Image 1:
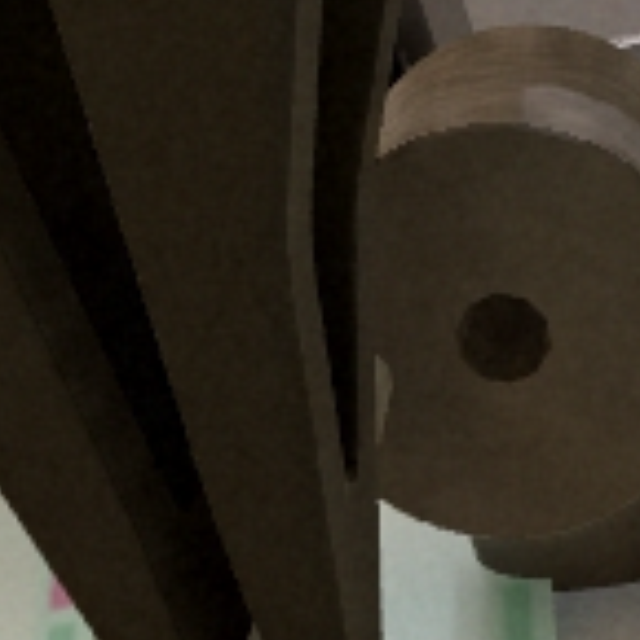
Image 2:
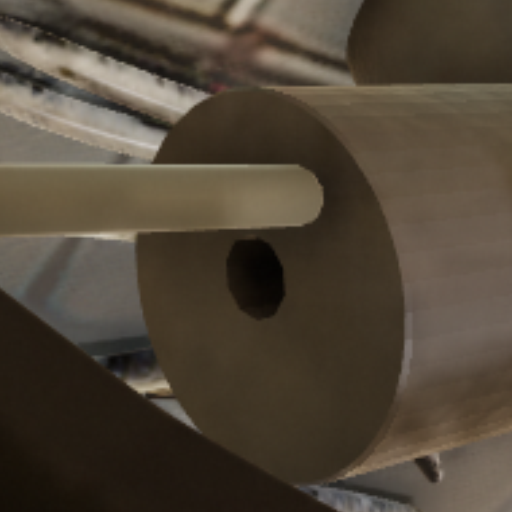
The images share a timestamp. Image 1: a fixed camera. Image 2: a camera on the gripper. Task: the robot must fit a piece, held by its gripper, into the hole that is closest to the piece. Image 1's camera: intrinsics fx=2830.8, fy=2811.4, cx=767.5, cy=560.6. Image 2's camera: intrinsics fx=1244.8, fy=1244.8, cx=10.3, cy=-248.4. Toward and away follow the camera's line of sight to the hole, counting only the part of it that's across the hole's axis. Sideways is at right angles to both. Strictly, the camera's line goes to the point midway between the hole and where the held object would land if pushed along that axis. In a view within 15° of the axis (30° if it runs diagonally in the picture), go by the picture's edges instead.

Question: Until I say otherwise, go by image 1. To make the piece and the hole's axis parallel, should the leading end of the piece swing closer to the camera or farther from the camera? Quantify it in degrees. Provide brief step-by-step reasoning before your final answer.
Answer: If it were straight, the piece would be seen about 18° from end-on
It's seen about 20° from end-on
Its tail end leans 20 - 18 = 2° farther from the camera, so its leading end points closer to the camera
=> farther, 2°

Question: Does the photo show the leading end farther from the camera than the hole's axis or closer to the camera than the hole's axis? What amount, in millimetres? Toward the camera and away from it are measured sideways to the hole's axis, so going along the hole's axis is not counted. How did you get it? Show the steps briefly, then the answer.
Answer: Image 1: leading end at (360, 376), hole at (503, 338)
Image 2: leading end at (305, 195), hole at (254, 277)
Let g be the gap along the axis, d the offset away from image 1's camera, and s the offset to the right in image 1
s ≈ -10.3 mm
In image 1 it looks 5.9 mm out along the axis: 0.28 g + 0.96 d + 0.08 s = 5.9
In image 2 it looks -6.0 mm out along the axis: 0.7 g + 0.71 s = -6.0
Solving: g = 1.9 mm, d = 6.5 mm
=> farther, 6.5 mm

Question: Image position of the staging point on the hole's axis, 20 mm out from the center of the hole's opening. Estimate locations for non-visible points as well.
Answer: (487, 407)

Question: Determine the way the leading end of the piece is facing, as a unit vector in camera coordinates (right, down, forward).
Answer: [-0.04, -0.40, 0.92]

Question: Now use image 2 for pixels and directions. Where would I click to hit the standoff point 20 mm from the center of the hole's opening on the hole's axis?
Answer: (98, 298)

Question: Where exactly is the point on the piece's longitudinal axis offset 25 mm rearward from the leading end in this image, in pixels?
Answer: (91, 198)

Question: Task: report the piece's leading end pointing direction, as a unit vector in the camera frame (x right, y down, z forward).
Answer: [0.84, 0.17, 0.52]

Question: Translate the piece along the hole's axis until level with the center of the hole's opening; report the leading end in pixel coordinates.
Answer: (318, 194)

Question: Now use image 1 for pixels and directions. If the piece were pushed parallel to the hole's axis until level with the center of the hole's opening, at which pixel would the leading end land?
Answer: (362, 370)

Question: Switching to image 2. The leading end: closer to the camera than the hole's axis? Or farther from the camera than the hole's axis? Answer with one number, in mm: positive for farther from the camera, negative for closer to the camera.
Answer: -10.1

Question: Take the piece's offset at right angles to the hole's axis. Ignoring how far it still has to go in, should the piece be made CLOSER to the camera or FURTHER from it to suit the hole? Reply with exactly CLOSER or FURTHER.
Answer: FURTHER
